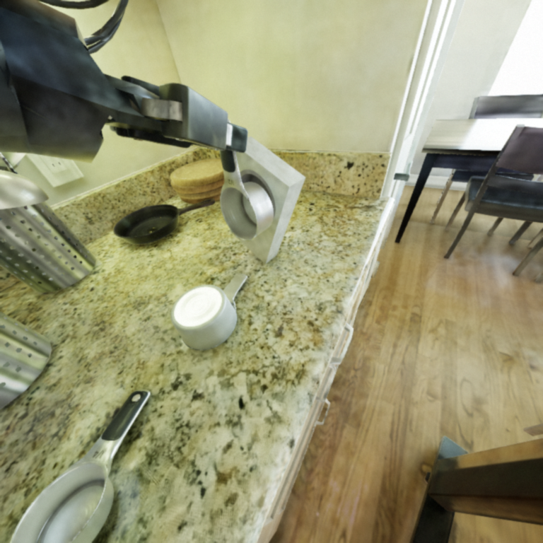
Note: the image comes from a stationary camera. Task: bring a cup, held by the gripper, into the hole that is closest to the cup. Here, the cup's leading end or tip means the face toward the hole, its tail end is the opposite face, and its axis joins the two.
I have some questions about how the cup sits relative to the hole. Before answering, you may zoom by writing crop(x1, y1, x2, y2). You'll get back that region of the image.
crop(220, 160, 330, 270)
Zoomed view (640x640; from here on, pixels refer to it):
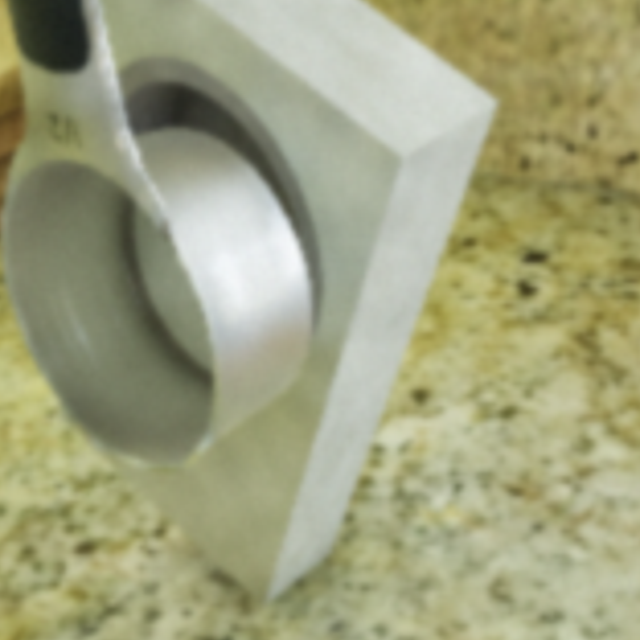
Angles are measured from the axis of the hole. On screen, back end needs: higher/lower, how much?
Lower, 4°
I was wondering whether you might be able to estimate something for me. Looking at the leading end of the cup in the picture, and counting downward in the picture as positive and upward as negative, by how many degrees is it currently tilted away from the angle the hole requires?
+4°
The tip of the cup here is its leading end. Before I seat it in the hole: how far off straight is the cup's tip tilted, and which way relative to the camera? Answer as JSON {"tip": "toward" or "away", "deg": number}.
{"tip": "away", "deg": 3}
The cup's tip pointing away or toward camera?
away
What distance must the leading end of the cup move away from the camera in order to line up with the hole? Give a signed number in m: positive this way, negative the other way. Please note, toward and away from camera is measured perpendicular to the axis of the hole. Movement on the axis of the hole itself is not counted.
0.0185
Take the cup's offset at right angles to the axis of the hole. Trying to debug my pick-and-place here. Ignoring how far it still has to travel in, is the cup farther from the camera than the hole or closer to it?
Closer
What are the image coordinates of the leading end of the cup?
[214, 271]
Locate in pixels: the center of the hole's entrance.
[203, 226]
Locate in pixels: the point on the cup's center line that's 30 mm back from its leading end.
[119, 315]
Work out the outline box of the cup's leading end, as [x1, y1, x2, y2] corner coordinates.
[122, 127, 315, 400]
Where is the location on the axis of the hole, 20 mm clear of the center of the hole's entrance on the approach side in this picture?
[145, 258]
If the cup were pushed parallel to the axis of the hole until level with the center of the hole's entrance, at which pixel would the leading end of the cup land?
[261, 243]
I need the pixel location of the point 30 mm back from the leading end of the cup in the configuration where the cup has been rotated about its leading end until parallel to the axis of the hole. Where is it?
[120, 326]
